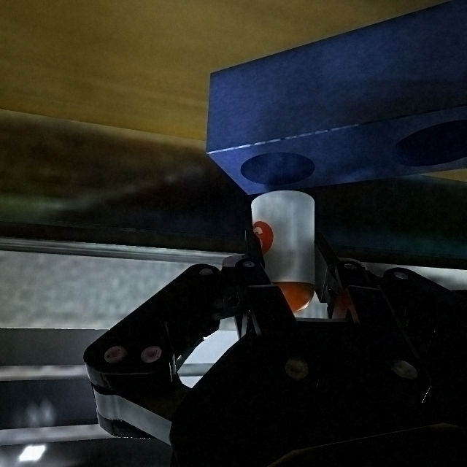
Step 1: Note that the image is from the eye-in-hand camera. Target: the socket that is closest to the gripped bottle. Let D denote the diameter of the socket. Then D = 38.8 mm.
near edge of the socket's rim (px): [276, 152]
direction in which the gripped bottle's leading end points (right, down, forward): [0.02, -0.95, 0.31]
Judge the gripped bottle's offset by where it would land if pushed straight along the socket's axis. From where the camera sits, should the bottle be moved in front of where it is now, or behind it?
in front
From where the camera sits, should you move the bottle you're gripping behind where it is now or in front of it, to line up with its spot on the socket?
In front
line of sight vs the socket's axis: 64 deg
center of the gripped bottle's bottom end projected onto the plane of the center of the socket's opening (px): [282, 180]
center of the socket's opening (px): [277, 170]
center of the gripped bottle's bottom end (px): [282, 203]
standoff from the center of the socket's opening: 13.7 mm
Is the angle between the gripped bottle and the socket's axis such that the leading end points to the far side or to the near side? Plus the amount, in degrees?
far side, 4 deg
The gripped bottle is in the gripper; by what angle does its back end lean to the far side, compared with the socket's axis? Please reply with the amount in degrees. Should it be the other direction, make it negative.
-4
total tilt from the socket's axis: 5 deg
